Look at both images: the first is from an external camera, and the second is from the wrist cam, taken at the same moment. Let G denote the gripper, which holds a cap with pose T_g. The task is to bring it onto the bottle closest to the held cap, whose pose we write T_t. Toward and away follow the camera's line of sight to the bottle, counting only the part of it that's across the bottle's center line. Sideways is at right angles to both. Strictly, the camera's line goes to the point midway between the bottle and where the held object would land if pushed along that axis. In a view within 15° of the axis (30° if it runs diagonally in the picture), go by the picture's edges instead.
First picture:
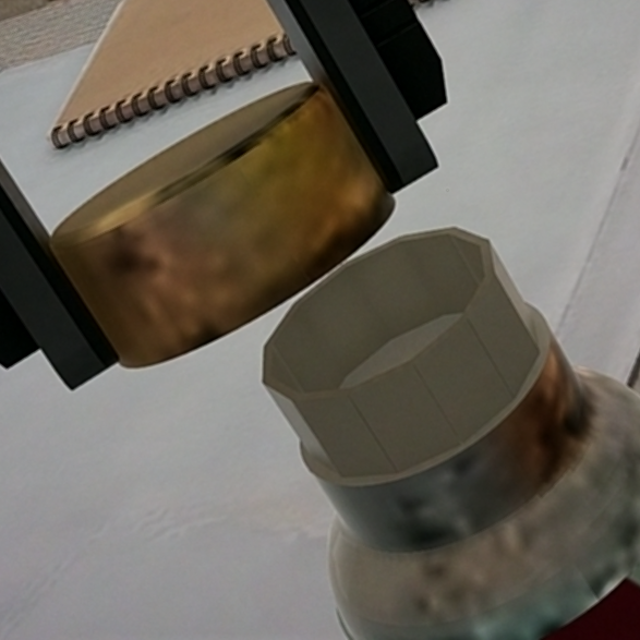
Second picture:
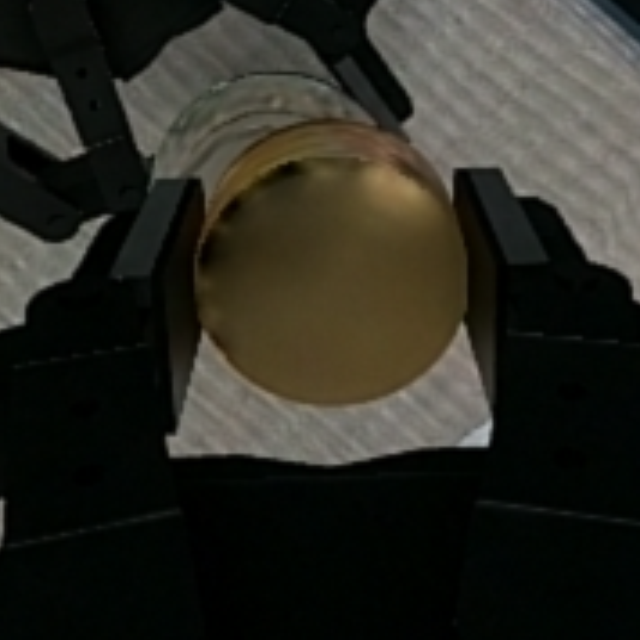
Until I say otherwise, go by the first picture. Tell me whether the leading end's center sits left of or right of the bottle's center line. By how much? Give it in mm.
left, 10.8 mm
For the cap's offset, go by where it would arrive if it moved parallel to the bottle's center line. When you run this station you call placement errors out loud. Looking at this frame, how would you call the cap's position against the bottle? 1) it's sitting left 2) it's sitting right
1
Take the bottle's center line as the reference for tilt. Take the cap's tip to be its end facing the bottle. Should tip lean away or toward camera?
away
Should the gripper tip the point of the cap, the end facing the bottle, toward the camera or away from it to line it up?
Away from it
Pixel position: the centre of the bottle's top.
[376, 310]
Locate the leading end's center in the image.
[258, 281]
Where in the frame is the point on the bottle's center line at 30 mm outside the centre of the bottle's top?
[263, 127]
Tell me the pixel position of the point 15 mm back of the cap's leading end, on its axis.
[198, 181]
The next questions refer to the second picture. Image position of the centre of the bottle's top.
[267, 224]
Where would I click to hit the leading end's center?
[331, 237]
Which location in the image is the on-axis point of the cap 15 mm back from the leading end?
[331, 279]
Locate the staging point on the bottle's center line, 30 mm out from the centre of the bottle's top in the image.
[258, 257]
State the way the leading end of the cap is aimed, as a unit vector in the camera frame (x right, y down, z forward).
[0.00, -0.26, 0.97]
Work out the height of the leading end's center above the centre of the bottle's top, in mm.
12.4 mm
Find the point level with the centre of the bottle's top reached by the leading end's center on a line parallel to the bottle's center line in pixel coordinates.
[329, 225]
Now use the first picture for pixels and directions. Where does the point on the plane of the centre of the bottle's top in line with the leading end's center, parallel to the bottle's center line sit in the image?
[306, 353]
